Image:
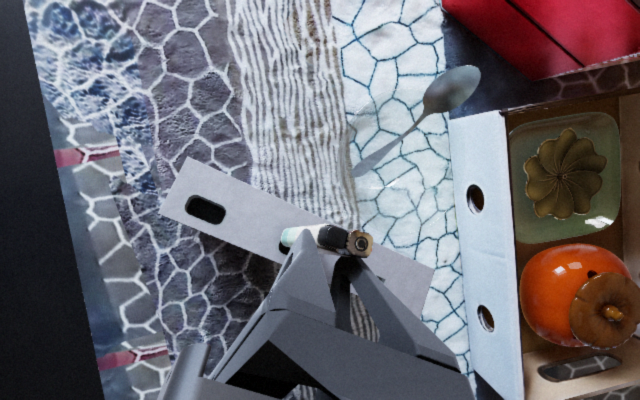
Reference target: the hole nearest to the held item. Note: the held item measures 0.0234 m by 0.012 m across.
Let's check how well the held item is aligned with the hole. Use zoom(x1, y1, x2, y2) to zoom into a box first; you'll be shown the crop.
zoom(260, 170, 360, 270)
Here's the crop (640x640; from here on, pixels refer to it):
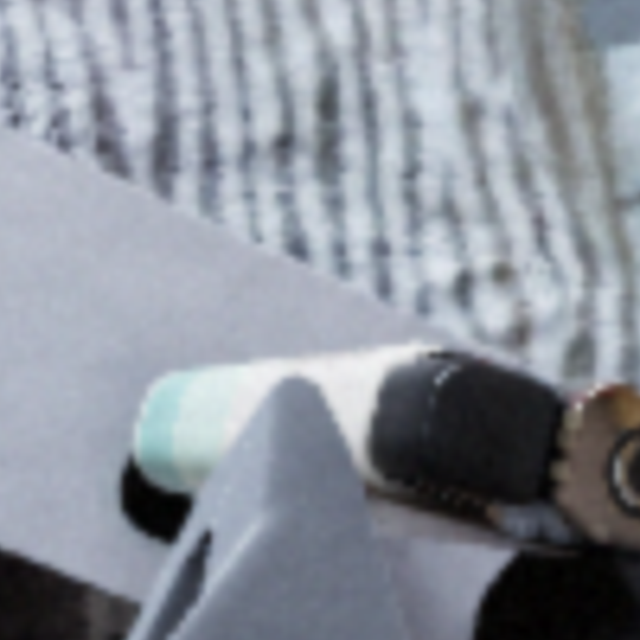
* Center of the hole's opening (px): [236, 504]
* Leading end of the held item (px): [244, 449]
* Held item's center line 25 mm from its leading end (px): [321, 450]
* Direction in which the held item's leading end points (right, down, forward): [-0.35, 0.11, 0.93]

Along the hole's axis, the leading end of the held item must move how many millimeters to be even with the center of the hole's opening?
Can't tell exactly from nearly end-on: roughly 0 to 14 mm. A side view would help.
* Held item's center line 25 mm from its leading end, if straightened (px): [304, 450]
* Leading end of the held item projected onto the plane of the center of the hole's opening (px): [240, 449]

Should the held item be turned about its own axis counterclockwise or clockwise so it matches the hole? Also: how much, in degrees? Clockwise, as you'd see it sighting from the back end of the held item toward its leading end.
7° clockwise

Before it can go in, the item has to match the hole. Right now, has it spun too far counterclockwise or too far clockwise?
counterclockwise

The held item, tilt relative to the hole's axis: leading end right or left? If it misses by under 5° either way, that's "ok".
ok

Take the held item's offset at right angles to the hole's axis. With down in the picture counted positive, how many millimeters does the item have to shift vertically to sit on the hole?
5.6 mm

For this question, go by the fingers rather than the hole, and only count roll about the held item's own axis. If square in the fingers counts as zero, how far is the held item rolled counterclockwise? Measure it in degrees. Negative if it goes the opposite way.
7

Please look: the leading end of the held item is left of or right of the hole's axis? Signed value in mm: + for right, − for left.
0.3
